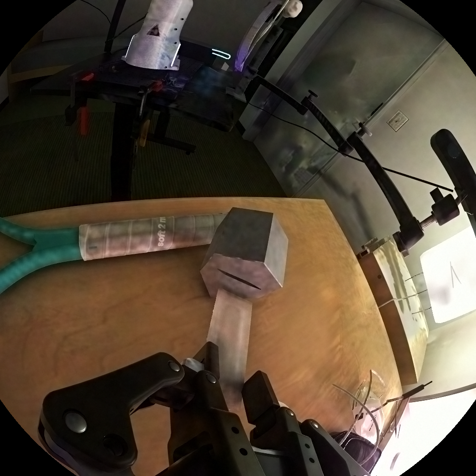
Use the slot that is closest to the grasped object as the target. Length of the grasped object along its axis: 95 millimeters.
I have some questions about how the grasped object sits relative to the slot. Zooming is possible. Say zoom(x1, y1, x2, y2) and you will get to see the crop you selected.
zoom(140, 230, 320, 410)
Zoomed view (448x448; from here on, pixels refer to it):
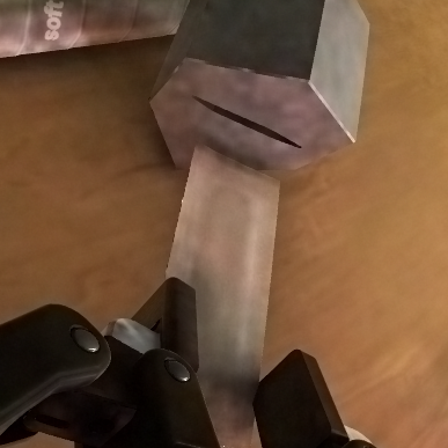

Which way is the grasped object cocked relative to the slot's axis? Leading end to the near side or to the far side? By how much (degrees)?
Far side, 12°

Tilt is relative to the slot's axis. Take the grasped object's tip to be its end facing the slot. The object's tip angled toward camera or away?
away

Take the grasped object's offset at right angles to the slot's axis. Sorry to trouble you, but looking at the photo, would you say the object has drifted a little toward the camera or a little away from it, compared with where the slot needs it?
away

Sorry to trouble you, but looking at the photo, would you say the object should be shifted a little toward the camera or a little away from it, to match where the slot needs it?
toward

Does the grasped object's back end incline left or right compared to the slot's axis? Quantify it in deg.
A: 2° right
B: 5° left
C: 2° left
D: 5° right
D

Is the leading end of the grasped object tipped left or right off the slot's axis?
Left
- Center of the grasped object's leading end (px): (239, 162)
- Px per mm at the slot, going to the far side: 1.5
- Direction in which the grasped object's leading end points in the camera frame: [0.12, -0.62, 0.78]
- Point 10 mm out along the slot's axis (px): (240, 151)
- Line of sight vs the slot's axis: 63°
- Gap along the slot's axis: 2.5 mm
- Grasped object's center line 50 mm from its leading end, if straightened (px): (200, 298)
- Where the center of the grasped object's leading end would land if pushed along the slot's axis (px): (241, 156)
